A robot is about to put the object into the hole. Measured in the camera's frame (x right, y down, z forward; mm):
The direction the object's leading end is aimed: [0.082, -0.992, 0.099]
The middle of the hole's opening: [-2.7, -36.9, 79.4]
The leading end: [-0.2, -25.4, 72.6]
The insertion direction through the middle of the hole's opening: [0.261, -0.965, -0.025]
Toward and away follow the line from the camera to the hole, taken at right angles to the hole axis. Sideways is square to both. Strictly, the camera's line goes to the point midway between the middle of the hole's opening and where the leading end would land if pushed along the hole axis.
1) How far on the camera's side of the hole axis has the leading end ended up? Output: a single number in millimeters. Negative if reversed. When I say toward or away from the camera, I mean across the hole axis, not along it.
7.7

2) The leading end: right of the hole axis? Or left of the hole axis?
right

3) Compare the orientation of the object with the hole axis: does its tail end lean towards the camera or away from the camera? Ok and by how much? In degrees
8° towards

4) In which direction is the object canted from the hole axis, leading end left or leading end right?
left
